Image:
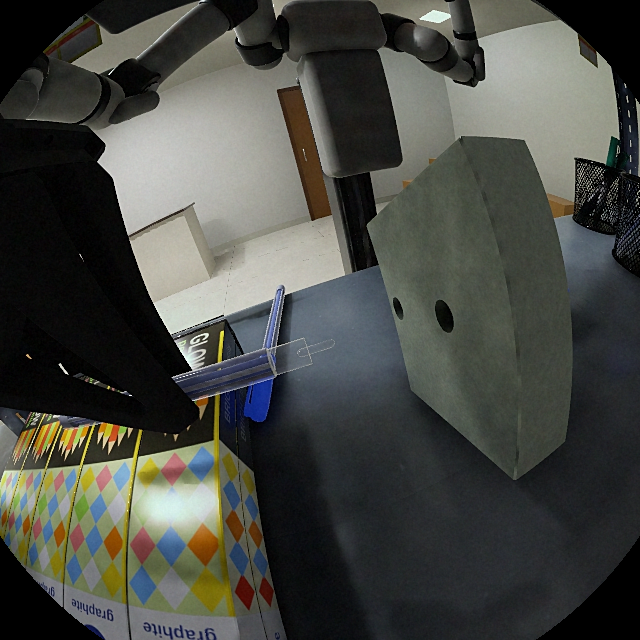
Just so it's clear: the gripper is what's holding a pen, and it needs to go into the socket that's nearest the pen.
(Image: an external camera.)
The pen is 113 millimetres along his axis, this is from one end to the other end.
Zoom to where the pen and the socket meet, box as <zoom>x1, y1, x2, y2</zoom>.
<zoom>170, 200, 470, 500</zoom>
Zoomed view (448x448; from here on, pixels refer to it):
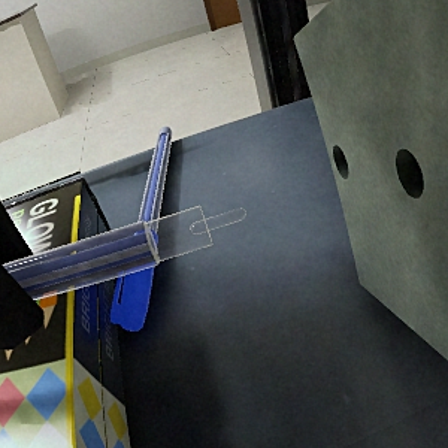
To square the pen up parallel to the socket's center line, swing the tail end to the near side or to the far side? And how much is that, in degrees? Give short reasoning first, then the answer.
Leading end at (246, 212)
30 mm back along its center line: (94, 259)
If it were straight, that would be at (95, 258)
The difference has a component of 0.6 px to the near side
At about 1.64 px/mm, that's 0.6 / 1.64 = 0.4 mm
Its tail end leans asin(0.4 / 30) = 1° that way, so its leading end points to the far side
So: Far side, 1 degree
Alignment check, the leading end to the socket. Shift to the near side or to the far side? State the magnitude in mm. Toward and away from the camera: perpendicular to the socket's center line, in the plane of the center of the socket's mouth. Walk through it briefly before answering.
Leading end at (246, 212), socket at (409, 173)
Gap along the axis ≈ 33.5 mm
Pushed straight in, it lands at (401, 159)
Its miss has a component of 2.3 px to the far side
Scale that way ≈ 2.27 px/mm
Offset = 2.3 / 2.27 = 1.0 mm
So: Near side, 1.0 mm
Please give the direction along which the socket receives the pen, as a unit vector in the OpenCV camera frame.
[0.95, -0.30, 0.05]
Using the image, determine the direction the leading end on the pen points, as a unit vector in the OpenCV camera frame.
[0.95, -0.31, 0.06]
